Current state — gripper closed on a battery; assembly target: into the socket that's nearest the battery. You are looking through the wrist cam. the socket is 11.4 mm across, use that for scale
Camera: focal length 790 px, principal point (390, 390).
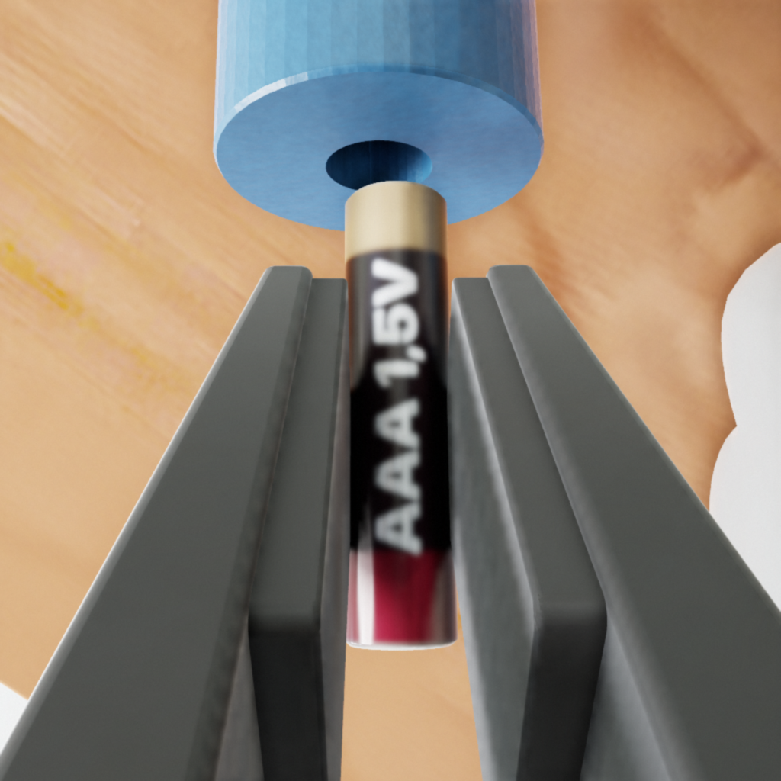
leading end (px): (395, 190)
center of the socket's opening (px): (379, 168)
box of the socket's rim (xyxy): [325, 140, 432, 192]
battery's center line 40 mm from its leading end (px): (400, 593)
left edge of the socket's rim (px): (325, 168)
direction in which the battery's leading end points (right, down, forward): [-0.01, -0.98, 0.20]
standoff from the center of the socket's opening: 3.8 mm
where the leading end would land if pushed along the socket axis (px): (395, 155)
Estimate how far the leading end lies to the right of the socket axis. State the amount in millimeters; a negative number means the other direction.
1.7
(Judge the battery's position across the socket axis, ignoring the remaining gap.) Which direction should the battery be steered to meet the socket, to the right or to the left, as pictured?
It should be steered to the left.
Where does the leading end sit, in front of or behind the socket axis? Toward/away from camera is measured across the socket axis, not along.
in front
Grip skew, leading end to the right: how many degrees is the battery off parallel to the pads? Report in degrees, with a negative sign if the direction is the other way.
0
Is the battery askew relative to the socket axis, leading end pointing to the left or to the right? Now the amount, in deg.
0 deg
